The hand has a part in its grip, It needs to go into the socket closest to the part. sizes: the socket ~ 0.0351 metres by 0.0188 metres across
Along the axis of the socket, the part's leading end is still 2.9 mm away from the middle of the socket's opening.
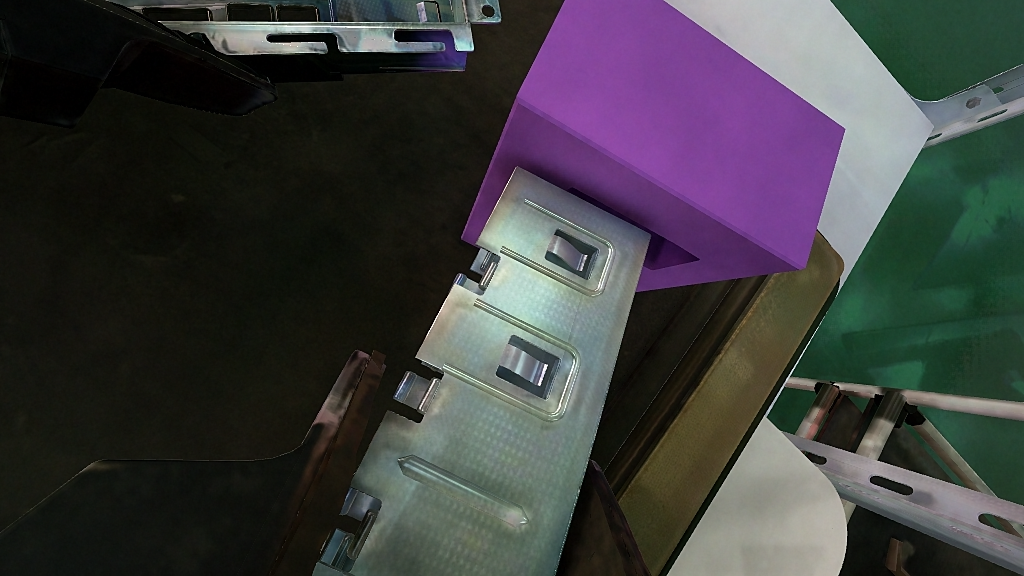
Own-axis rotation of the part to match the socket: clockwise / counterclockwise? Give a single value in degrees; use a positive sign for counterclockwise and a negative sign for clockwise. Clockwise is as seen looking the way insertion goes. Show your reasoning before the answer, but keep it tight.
Across its leading end, its midline runs from (510, 181) to (635, 245)
Matched to the socket, that would run from (512, 176) to (630, 248)
So it's rolled about 7° counterclockwise
=> -7

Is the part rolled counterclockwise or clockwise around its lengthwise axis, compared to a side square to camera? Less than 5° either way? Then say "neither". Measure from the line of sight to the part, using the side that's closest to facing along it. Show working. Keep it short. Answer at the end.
Across its leading end, its midline runs from (510, 181) to (635, 245)
Square to the camera, that would run from (509, 187) to (639, 240)
So it's rolled about 8° clockwise
=> Clockwise

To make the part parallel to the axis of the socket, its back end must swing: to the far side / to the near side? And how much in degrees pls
Far side, 11°

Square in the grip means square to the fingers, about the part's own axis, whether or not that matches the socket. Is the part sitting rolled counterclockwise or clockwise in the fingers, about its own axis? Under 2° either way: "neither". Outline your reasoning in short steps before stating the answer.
Across its leading end, its midline runs from (510, 181) to (635, 245)
Square in the fingers, that would run from (515, 171) to (625, 250)
So it's rolled about 14° counterclockwise
=> Counterclockwise

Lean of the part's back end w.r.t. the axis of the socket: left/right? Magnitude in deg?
Right, 1°

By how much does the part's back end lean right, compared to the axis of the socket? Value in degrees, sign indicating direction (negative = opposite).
1

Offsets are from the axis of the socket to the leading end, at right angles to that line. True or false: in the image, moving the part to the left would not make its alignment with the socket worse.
False

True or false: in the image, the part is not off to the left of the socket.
False

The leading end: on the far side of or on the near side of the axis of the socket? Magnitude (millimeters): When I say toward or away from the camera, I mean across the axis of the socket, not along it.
Near side, 8.3 mm

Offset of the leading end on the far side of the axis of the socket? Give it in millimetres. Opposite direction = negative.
-8.3

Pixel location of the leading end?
(573, 213)

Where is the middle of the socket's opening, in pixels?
(617, 233)

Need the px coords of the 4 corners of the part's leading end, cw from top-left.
(517, 159), (654, 229), (619, 257), (504, 199)

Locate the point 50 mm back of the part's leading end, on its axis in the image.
(477, 435)

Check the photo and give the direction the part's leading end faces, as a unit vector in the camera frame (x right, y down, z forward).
[0.40, -0.84, 0.37]

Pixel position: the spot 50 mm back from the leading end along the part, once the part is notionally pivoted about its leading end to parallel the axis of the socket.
(479, 429)

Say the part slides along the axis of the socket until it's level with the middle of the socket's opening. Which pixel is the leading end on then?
(578, 202)

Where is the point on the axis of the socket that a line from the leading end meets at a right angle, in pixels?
(612, 244)

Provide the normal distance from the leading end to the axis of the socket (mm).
13.9 mm
